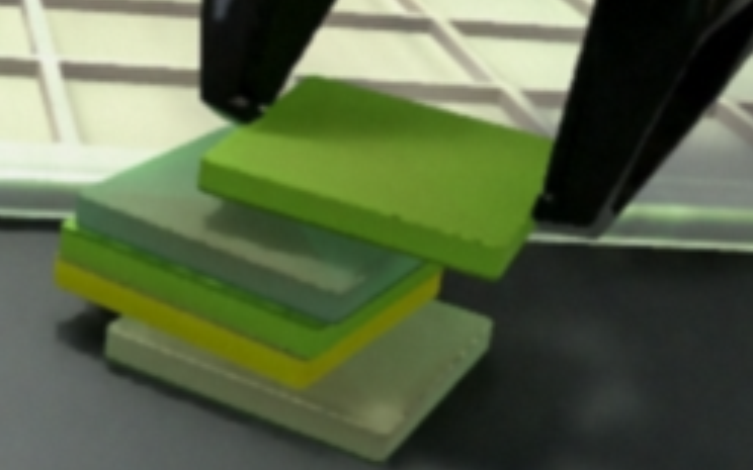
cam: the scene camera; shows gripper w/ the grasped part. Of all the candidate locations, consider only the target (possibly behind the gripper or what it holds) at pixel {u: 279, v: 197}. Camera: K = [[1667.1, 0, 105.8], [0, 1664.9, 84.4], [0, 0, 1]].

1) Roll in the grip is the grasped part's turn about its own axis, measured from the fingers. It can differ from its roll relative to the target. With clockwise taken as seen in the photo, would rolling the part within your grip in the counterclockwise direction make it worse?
Yes
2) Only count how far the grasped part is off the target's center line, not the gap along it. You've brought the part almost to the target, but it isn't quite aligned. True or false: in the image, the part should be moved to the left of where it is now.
True
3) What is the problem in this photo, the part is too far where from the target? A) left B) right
B
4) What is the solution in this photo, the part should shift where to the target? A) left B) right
A
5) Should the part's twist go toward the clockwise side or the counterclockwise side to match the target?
clockwise
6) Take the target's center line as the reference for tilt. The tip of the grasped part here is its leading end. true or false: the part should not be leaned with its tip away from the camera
true
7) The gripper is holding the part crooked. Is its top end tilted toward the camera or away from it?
toward
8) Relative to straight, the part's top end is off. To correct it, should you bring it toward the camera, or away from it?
away
